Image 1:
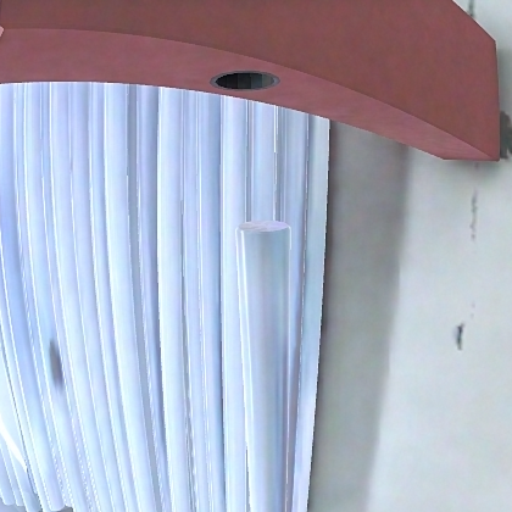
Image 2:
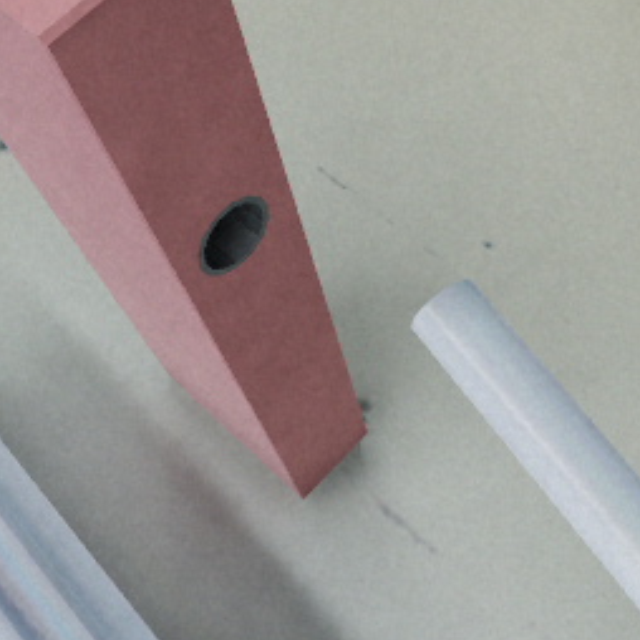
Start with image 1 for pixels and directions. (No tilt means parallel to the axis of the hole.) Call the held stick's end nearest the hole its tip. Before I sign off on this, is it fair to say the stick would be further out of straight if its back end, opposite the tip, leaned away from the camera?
Yes
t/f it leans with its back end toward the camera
false
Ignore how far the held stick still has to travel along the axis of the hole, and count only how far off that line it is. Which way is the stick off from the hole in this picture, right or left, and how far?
Right, 2.3 mm
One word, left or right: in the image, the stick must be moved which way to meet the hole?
left
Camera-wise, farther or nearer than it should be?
Nearer
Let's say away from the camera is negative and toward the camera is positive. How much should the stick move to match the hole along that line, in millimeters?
-7.4 mm
